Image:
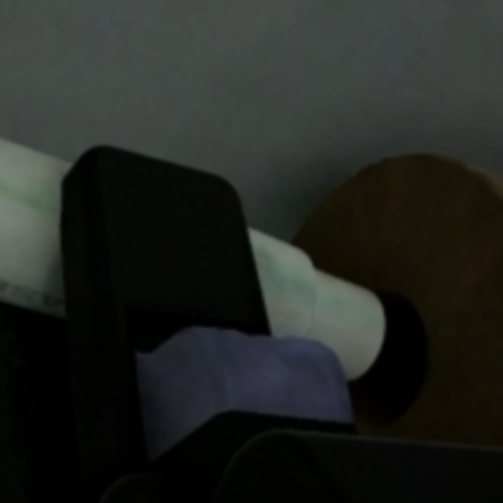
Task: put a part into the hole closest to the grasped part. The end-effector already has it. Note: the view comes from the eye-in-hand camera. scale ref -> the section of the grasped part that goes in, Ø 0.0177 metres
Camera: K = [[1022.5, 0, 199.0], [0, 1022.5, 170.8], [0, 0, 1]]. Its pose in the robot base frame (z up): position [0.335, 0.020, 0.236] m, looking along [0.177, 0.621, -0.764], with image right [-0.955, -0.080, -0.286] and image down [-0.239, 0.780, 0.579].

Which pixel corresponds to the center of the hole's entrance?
(376, 357)
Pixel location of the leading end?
(357, 335)
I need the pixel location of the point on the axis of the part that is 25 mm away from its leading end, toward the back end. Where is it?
(208, 287)
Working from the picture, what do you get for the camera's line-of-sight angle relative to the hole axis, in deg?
47.8
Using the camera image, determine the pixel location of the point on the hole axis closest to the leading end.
(340, 350)
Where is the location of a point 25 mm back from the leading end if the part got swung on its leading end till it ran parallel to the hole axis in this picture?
(210, 305)
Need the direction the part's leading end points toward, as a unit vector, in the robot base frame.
[-0.80, 0.46, -0.39]
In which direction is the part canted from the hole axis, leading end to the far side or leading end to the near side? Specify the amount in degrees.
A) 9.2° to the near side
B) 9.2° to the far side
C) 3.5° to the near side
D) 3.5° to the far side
C
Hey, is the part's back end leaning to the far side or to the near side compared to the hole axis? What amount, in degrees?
3.5° to the far side
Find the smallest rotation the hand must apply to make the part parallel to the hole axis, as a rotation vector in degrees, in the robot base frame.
[-3, -5, 0]
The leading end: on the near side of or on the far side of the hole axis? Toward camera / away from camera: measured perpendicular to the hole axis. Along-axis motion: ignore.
near side
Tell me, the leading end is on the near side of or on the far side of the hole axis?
near side
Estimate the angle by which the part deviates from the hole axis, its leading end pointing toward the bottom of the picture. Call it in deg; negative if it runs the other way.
5.1
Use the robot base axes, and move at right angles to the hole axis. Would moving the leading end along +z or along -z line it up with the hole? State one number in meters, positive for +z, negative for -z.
0.000
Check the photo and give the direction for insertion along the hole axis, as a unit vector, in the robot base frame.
[-0.76, 0.43, -0.49]
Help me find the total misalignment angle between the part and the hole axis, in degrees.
6.2
